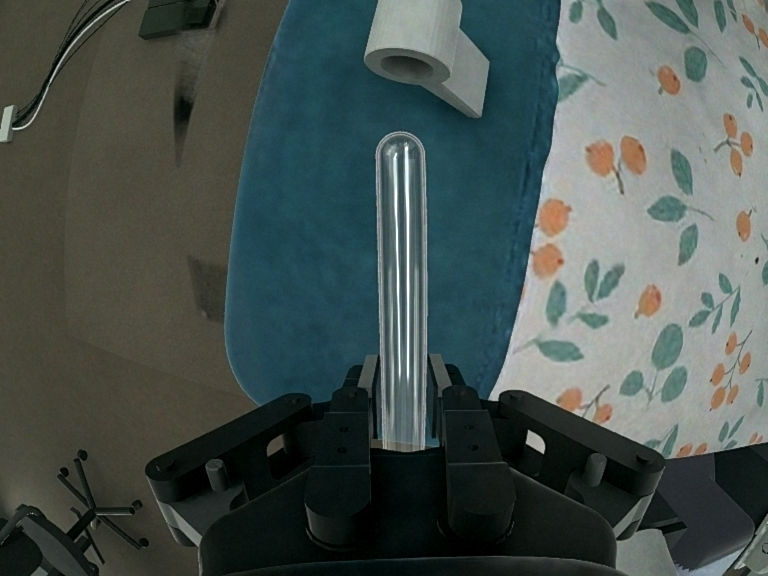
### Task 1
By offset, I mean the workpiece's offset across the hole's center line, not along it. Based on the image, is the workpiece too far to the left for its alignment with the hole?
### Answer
No
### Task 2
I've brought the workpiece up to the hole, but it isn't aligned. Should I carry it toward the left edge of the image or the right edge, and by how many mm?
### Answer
The left edge, 2.3 mm
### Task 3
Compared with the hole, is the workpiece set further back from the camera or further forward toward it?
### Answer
Further forward
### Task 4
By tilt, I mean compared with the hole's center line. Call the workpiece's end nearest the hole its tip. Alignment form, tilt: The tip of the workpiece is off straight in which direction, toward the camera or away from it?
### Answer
The tip is off straight by 2° away from the camera.
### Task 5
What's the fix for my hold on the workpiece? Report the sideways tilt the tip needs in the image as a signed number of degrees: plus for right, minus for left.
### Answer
12°
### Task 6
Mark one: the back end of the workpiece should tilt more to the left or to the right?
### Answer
left
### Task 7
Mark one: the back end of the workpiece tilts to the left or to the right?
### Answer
right
